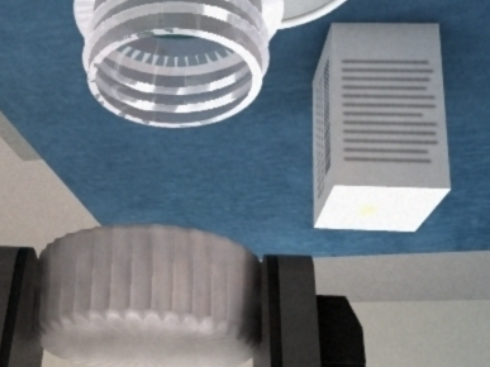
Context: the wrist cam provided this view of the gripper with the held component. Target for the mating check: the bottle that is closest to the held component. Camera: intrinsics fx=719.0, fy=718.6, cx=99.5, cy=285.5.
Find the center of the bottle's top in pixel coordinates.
(173, 84)
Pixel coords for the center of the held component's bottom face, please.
(149, 268)
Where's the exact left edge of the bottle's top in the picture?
(86, 80)
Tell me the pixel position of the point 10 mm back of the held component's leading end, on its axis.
(146, 326)
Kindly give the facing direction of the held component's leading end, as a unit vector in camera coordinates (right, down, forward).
[0.07, -0.94, 0.32]
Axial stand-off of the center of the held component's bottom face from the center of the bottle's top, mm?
33.5 mm
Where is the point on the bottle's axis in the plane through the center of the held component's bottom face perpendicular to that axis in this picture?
(163, 264)
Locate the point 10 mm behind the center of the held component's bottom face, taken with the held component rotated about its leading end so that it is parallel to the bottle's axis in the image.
(145, 327)
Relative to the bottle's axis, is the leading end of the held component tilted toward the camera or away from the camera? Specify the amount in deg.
away, 1°
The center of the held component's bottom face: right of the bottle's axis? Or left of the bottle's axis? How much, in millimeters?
left, 2.2 mm
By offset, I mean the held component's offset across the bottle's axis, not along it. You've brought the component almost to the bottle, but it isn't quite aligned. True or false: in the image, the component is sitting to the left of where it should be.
True
